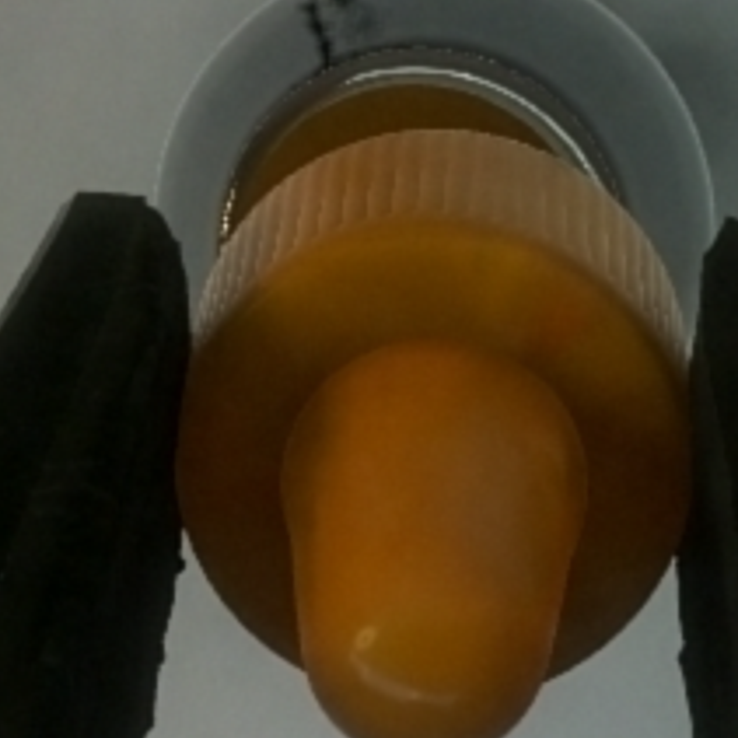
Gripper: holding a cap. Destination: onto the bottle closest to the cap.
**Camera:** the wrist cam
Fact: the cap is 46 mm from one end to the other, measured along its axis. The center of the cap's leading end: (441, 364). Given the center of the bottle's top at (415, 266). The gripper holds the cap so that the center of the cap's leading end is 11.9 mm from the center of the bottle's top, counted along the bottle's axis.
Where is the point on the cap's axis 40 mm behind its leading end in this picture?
(426, 636)
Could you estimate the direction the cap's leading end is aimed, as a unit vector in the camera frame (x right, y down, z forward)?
[-0.05, -0.34, 0.94]
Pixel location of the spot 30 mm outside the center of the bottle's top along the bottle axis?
(399, 292)
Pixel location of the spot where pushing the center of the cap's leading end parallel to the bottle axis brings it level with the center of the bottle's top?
(444, 349)
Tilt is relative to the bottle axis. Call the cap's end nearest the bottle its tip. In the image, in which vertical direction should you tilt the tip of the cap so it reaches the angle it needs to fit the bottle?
Down
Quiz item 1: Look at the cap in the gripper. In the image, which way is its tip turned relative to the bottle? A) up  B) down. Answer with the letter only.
A
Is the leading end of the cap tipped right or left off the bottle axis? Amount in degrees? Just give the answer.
0 degrees
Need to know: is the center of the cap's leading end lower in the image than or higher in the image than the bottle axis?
lower
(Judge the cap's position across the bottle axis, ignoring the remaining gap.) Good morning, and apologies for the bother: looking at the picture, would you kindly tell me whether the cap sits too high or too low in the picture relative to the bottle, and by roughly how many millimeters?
Too low, by 5.7 mm
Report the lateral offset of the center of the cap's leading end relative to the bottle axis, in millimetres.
6.1 mm
